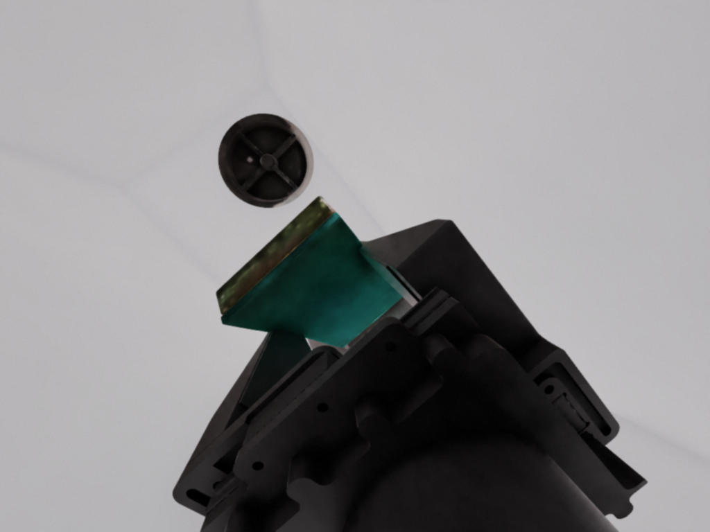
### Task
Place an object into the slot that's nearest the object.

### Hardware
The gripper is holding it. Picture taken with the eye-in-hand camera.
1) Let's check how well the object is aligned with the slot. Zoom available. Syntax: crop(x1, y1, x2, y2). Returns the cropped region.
crop(230, 180, 460, 410)
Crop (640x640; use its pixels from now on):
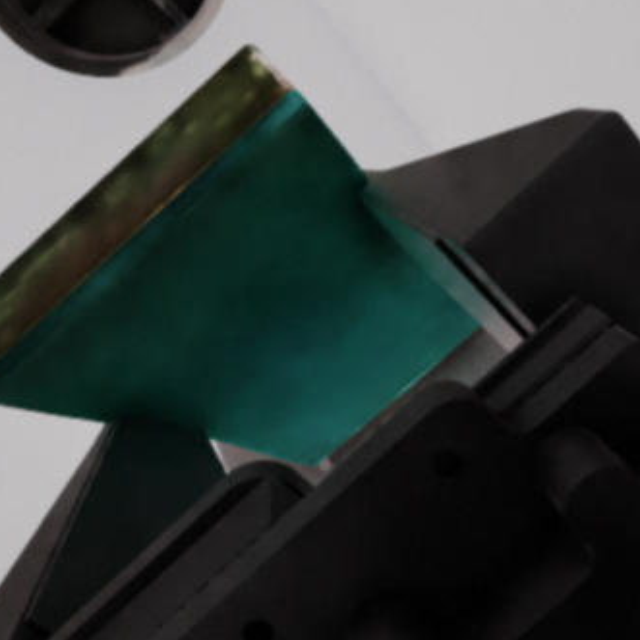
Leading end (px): [384, 367]
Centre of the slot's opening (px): [387, 368]
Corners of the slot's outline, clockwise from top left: [282, 416], [450, 266], [498, 317], [323, 472]
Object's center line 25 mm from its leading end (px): [348, 347]
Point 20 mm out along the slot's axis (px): [372, 366]
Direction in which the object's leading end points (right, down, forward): [0.43, 0.38, 0.82]
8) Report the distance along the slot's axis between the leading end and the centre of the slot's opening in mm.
Can't tell exactly when looking along the axis: probably 0 to 8 mm. A side view would help.
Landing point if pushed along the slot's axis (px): [386, 367]
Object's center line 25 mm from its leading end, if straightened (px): [364, 364]
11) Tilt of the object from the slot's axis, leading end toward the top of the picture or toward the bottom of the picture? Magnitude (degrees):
11° down
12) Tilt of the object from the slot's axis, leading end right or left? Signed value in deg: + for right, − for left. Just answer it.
10
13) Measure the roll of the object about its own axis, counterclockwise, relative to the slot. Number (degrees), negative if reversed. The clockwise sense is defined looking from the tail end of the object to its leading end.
-1
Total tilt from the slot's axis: 15°
